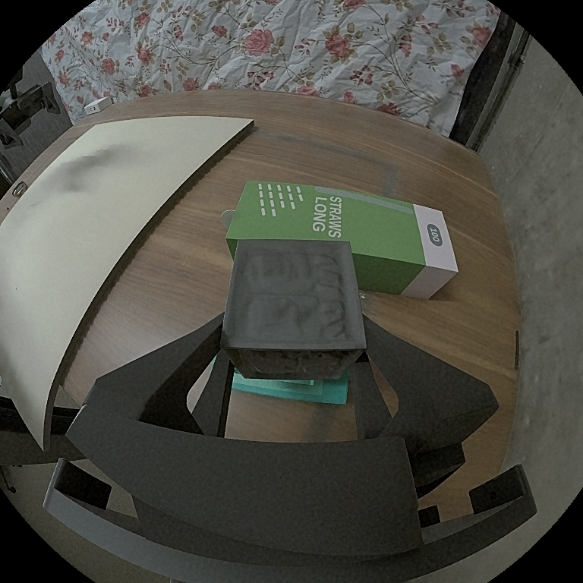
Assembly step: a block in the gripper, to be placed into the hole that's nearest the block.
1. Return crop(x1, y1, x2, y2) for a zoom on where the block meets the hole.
crop(190, 240, 380, 430)
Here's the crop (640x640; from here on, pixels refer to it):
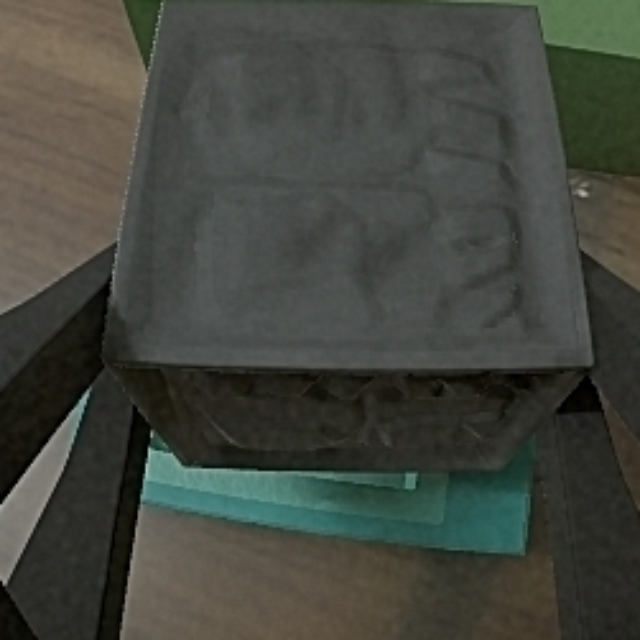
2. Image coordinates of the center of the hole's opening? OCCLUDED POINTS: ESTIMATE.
(300, 343)
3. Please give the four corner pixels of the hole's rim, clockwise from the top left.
(199, 207), (442, 239), (414, 490), (149, 449)
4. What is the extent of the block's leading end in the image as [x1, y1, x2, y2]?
[181, 193, 501, 471]
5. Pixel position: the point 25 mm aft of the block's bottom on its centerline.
(345, 262)
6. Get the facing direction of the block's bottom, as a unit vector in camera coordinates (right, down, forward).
[-0.01, 0.54, 0.84]
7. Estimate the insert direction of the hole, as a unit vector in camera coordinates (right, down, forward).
[-0.01, 0.43, 0.90]
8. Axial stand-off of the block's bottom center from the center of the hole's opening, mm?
Unclear from nearly end-on: roughly 16 to 34 mm. A side view would help.
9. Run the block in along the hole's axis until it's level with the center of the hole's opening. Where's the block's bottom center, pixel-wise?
(341, 356)
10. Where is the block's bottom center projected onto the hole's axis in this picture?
(295, 310)
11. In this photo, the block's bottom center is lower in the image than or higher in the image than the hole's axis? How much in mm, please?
2.7 mm lower
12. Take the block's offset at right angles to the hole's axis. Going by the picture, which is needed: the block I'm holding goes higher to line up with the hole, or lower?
higher
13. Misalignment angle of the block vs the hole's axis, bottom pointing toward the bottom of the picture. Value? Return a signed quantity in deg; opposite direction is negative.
+7
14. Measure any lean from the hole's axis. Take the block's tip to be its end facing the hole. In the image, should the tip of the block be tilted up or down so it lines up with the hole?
up
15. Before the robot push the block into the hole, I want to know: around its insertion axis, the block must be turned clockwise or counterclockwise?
Clockwise
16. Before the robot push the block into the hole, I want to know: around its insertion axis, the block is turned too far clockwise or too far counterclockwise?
Too far counterclockwise
